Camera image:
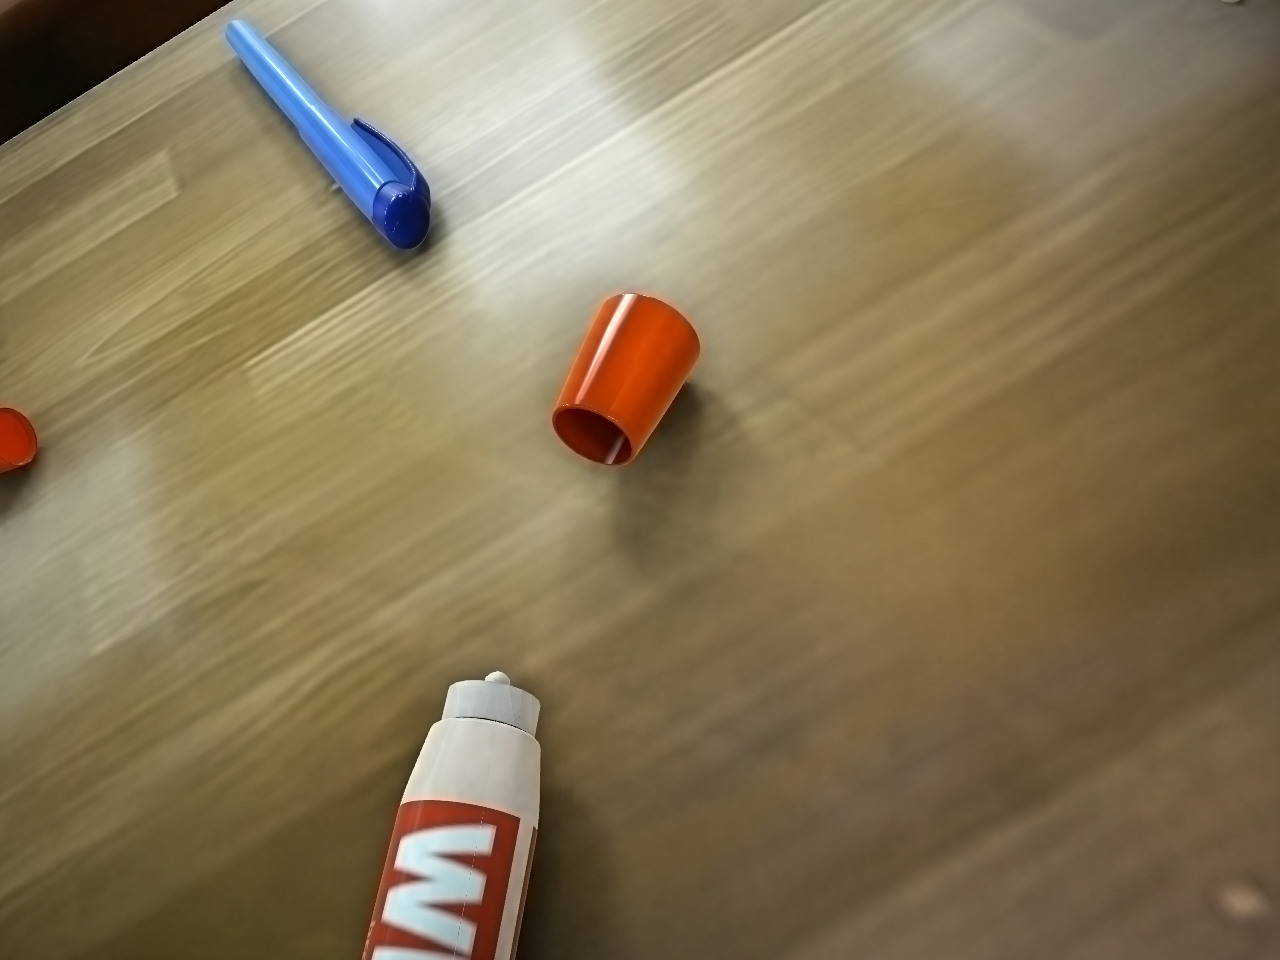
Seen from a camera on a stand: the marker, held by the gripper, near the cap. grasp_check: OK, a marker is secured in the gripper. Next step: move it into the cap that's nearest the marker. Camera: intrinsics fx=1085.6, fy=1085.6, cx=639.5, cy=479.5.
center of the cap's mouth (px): (593, 436)
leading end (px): (499, 672)
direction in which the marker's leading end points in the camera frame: [0.13, -0.84, 0.52]
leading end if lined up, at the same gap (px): (473, 655)
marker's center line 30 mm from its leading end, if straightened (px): (390, 879)
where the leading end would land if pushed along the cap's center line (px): (615, 453)
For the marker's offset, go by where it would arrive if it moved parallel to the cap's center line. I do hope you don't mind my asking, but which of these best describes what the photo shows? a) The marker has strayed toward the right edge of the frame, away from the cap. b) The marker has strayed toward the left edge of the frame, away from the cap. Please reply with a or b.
a
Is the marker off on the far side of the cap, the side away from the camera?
Yes
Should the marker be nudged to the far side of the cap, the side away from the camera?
No
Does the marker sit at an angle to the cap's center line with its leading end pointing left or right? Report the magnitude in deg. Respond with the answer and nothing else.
left, 15°
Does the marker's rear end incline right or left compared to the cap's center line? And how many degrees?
right, 15°
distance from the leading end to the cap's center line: 4.5 mm
